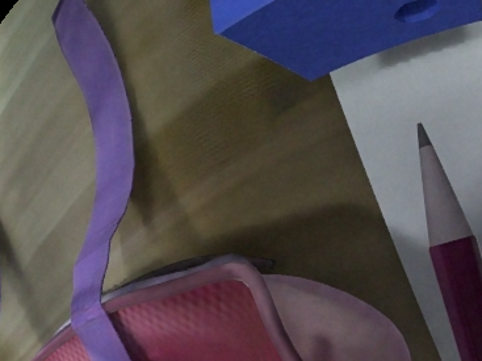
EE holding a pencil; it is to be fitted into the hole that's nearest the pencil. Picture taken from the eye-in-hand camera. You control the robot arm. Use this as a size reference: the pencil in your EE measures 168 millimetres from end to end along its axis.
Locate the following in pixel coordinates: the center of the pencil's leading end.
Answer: (419, 123)
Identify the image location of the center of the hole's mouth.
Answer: (417, 11)
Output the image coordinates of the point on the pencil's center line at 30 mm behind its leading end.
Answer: (465, 291)
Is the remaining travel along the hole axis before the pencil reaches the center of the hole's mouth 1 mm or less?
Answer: no
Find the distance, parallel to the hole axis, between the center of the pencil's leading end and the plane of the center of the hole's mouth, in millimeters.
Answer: 26.2 mm
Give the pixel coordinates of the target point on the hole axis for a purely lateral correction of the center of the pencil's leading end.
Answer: (451, 125)
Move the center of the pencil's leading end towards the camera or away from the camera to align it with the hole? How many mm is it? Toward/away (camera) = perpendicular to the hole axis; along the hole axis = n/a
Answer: away, 7.9 mm
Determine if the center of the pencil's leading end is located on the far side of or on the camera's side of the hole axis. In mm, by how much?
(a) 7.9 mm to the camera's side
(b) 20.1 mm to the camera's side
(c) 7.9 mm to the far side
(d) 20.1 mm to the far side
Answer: a
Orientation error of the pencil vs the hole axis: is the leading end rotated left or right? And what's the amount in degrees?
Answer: right, 0.3°
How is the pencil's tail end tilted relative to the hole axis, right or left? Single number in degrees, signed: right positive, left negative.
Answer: -0.3
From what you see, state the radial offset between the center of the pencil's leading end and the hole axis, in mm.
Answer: 9.4 mm
